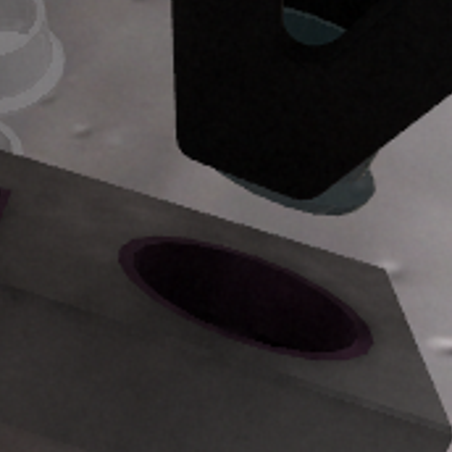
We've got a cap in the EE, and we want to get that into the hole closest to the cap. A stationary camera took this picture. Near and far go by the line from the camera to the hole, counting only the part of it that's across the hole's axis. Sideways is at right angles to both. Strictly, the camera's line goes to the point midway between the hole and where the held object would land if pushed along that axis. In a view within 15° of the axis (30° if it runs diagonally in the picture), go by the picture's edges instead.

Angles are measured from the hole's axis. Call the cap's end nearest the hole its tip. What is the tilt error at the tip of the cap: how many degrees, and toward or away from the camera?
10° away from the camera
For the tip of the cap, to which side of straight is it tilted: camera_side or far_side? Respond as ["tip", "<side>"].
["tip", "far_side"]
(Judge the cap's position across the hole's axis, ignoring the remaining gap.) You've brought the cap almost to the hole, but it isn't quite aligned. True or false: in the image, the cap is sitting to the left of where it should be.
True
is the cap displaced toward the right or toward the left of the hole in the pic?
toward the left
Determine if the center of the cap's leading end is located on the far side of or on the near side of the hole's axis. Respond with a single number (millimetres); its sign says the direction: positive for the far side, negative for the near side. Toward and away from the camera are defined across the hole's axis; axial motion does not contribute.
9.2
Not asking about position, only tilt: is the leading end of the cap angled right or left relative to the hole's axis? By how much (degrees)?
8° left
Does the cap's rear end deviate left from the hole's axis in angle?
No
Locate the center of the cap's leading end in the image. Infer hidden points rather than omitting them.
[269, 153]
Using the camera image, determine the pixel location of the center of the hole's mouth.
[243, 293]
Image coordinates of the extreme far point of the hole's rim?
[255, 260]
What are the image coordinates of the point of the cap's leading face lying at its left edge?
[173, 106]
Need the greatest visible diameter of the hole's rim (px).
239
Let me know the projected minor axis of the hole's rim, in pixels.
76
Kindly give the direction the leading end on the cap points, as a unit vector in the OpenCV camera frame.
[-0.32, 0.80, 0.51]
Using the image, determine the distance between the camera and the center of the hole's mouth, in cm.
14.4 cm
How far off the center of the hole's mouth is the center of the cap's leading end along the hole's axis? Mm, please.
12.8 mm
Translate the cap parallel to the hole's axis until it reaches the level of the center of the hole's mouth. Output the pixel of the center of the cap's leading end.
[230, 259]
